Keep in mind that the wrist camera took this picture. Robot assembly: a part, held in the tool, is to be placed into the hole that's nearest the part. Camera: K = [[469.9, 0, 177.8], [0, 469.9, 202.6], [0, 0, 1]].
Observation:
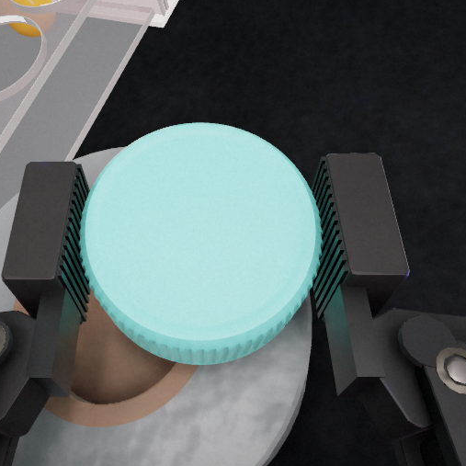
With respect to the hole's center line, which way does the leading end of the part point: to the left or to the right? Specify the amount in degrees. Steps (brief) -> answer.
Leading end at [199, 252]
10 mm back along its center line: [199, 231]
If it were straight, that would be at [186, 227]
The difference has a component of 12.1 px to the right
At about 6.96 px/mm, that's 12.1 / 6.96 = 1.7 mm
Its back end leans asin(1.7 / 10) = 10° that way, so its leading end points to the left
Answer: 10 degrees left
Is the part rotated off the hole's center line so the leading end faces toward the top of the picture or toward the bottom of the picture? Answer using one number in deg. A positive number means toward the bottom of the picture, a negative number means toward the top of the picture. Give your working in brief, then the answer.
Leading end at [199, 252]
10 mm back along its center line: [199, 231]
If it were straight, that would be at [186, 227]
The difference has a component of 4.4 px toward the bottom of the picture
At about 6.47 px/mm, that's 4.4 / 6.47 = 0.7 mm
Its back end leans asin(0.7 / 10) = 4° that way, so its leading end points toward the top of the picture
Answer: -4
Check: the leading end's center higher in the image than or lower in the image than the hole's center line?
Higher
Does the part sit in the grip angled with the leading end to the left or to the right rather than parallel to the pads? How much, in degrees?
1 degree right
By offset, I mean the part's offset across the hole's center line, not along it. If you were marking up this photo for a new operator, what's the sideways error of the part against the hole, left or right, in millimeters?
Right, 21.6 mm
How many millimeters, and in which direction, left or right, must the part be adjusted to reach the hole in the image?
21.6 mm, left
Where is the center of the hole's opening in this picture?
[108, 308]
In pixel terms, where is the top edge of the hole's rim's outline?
[114, 228]
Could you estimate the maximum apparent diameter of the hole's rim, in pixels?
183
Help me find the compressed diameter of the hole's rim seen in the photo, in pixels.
159
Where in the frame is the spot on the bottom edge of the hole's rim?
[102, 404]
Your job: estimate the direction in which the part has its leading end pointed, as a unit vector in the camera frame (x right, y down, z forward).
[0.05, 0.39, 0.92]
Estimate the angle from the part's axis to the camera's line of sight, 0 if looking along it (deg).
17
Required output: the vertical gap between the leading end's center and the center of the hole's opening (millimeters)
17.3
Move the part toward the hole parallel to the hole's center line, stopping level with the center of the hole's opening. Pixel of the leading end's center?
[216, 284]
